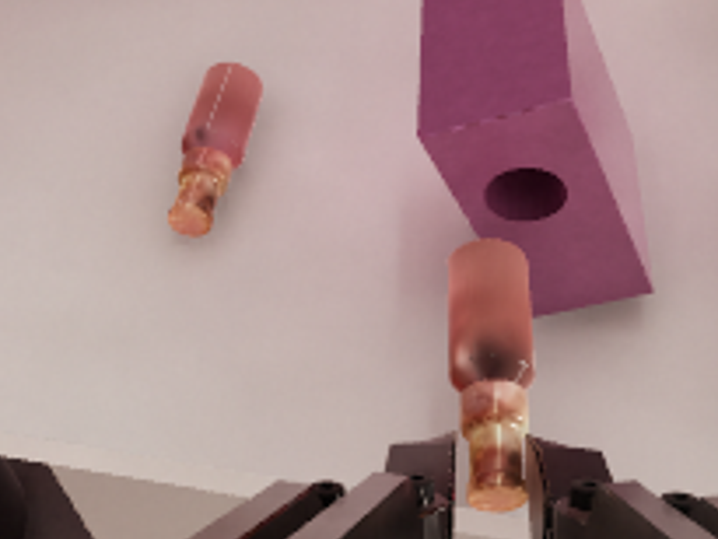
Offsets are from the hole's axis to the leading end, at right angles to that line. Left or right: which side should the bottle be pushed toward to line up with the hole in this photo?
right
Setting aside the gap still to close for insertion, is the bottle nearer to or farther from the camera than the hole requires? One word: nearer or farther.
farther
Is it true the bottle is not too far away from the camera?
No
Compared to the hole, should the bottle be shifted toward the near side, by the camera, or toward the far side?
Toward the near side, 6.6 mm.
